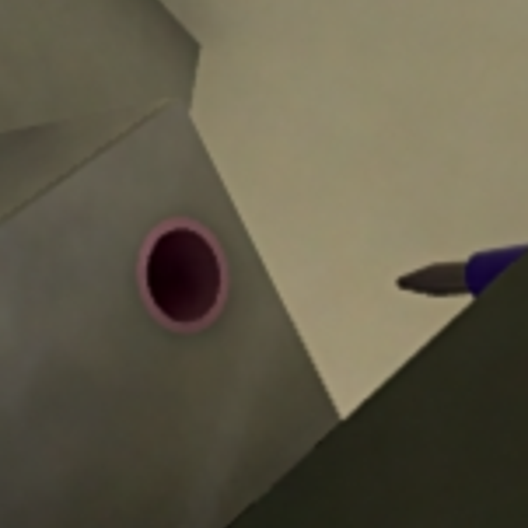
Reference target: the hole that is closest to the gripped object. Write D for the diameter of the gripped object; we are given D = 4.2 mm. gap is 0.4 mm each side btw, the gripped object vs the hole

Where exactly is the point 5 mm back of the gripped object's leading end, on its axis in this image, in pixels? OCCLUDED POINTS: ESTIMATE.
(474, 277)

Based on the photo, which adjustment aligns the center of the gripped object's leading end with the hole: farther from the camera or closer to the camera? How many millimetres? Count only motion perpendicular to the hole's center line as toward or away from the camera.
6.3 mm closer

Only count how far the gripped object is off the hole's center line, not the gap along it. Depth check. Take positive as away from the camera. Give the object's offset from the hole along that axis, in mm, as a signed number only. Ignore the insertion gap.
+6.3

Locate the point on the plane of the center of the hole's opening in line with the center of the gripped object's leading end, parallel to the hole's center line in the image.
(276, 296)

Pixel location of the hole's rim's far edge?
(220, 271)

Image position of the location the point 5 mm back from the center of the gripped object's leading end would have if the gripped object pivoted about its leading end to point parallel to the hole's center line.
(471, 275)

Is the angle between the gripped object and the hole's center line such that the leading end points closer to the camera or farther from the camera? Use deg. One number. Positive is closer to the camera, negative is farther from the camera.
+2

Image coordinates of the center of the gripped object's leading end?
(400, 282)

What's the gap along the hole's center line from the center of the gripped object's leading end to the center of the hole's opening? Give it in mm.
9.5 mm

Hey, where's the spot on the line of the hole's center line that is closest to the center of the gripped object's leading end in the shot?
(308, 260)

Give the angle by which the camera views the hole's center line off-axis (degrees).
40

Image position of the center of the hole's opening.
(183, 275)
